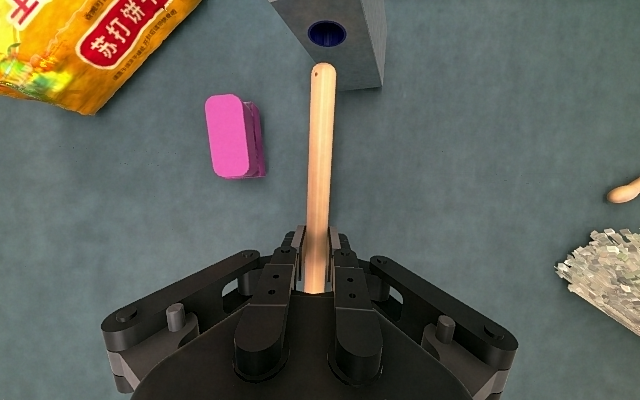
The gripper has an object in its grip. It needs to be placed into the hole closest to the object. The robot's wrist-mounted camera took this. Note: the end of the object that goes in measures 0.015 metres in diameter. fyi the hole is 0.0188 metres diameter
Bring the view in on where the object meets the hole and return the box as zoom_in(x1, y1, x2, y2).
zoom_in(240, 0, 420, 180)
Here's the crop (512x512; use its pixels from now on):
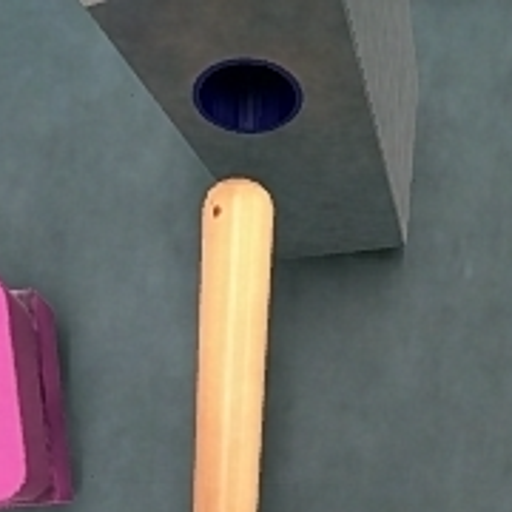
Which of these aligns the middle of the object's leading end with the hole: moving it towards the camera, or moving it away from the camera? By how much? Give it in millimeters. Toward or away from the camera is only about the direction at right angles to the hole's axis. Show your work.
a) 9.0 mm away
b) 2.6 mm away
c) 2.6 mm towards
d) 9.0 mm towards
Leading end at (239, 183), hole at (247, 99)
Gap along the axis ≈ 10.9 mm
Pushed straight in, it lands at (242, 127)
Its miss has a component of 28.9 px away from the camera
Scale that way ≈ 3.21 px/mm
Offset = 28.9 / 3.21 = 9.0 mm
=> d
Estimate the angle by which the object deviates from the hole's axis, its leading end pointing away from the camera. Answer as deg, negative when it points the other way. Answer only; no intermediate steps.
-7
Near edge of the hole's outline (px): (249, 63)
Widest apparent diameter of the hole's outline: 97 px
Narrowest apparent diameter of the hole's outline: 65 px
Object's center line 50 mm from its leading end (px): (228, 426)
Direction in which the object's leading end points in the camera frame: [0.05, -0.97, -0.23]
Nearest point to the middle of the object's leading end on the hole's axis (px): (244, 158)
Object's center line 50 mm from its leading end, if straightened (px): (227, 424)
